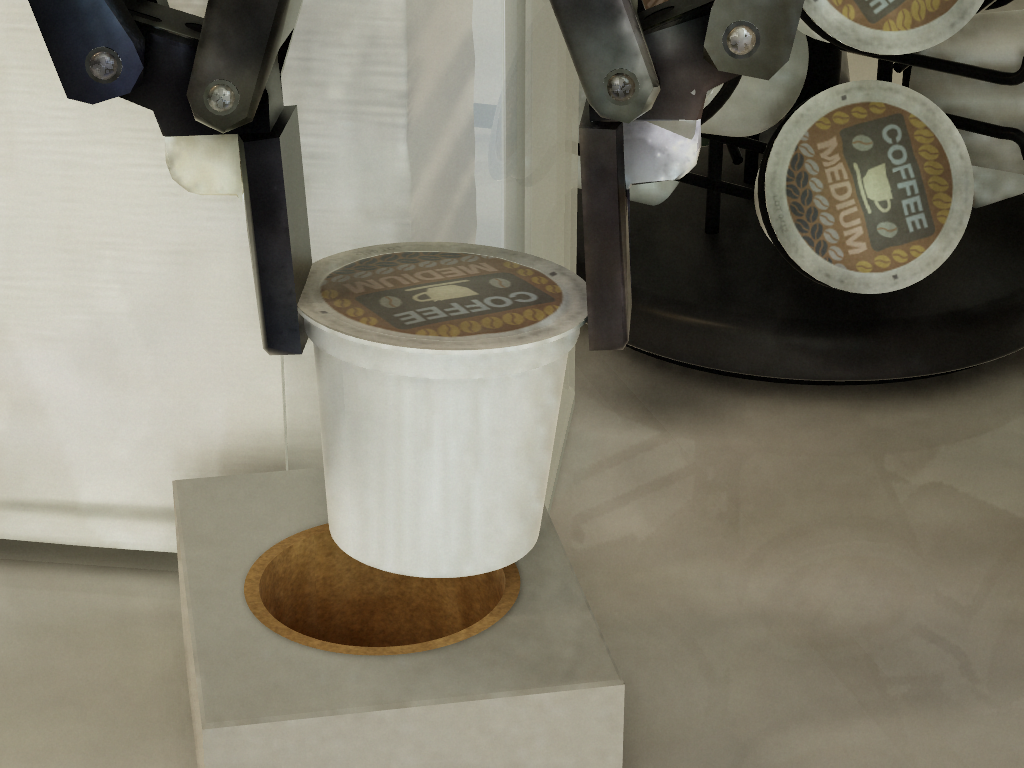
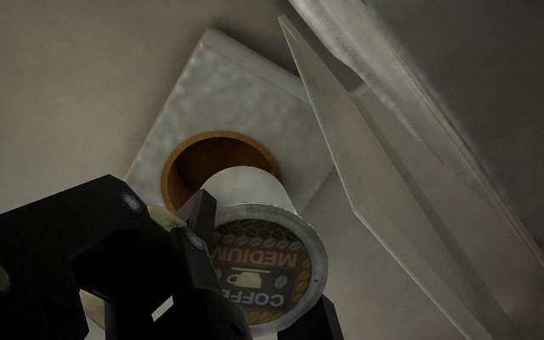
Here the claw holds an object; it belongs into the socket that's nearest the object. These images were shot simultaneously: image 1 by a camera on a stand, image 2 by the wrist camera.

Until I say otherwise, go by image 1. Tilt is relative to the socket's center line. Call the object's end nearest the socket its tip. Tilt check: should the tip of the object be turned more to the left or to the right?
right
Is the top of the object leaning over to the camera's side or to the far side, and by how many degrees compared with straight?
To the far side, 2 degrees.
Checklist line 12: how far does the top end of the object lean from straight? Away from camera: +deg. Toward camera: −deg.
2°
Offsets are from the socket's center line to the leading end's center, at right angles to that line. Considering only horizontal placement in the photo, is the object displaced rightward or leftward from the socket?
It's displaced rightward.
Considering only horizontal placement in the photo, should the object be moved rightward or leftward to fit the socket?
It should be moved leftward.
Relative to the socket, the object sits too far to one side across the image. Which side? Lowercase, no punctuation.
right
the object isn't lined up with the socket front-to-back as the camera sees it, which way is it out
back, away from the camera
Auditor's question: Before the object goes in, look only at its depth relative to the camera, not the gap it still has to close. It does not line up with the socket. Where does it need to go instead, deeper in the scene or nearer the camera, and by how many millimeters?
Nearer the camera, 1.4 mm
